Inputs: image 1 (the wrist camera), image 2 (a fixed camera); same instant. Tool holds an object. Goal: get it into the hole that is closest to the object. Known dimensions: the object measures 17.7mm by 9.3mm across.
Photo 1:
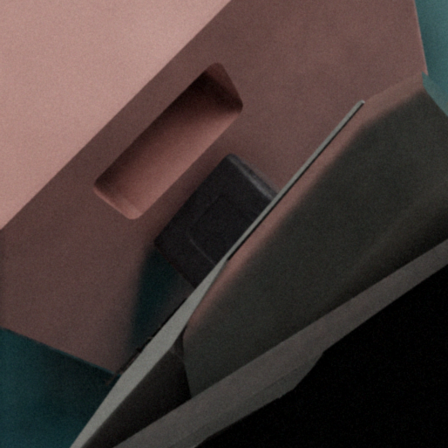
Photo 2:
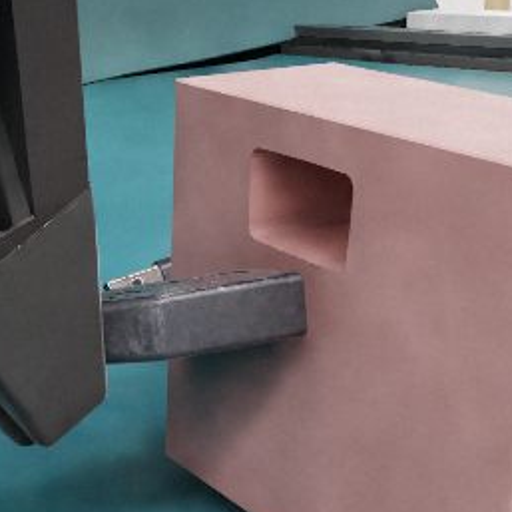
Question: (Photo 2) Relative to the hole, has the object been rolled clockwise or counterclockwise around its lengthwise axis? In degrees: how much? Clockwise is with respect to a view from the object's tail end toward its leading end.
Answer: counterclockwise, 14°
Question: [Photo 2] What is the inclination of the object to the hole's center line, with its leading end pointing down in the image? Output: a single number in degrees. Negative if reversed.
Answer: 1
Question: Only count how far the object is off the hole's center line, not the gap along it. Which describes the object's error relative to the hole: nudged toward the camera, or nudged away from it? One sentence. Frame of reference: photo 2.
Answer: It's nudged away from the camera.
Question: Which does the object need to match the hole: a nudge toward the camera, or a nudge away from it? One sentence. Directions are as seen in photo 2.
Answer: It needs a nudge toward the camera.
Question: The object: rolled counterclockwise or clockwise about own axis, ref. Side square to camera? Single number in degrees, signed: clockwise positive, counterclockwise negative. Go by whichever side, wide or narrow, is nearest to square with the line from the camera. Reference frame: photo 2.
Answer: 8
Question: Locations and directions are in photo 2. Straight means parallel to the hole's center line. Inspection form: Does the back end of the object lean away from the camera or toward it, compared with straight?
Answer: The back end leans 3° away from the camera.
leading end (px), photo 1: (203, 201)
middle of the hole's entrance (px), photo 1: (173, 144)
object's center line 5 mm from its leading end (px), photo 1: (226, 224)
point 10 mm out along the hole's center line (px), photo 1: (227, 192)
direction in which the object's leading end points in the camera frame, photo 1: [-0.70, -0.68, 0.21]
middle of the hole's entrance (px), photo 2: (297, 208)
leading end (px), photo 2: (273, 300)
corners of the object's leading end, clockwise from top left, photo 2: (238, 267), (306, 270), (311, 336), (243, 328)
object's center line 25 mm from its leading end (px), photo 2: (119, 326)
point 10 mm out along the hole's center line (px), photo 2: (238, 217)
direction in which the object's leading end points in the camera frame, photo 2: [0.92, -0.15, 0.36]
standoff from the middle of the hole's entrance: 1 mm
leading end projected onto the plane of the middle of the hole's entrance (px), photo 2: (281, 299)
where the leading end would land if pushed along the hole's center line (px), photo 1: (196, 195)
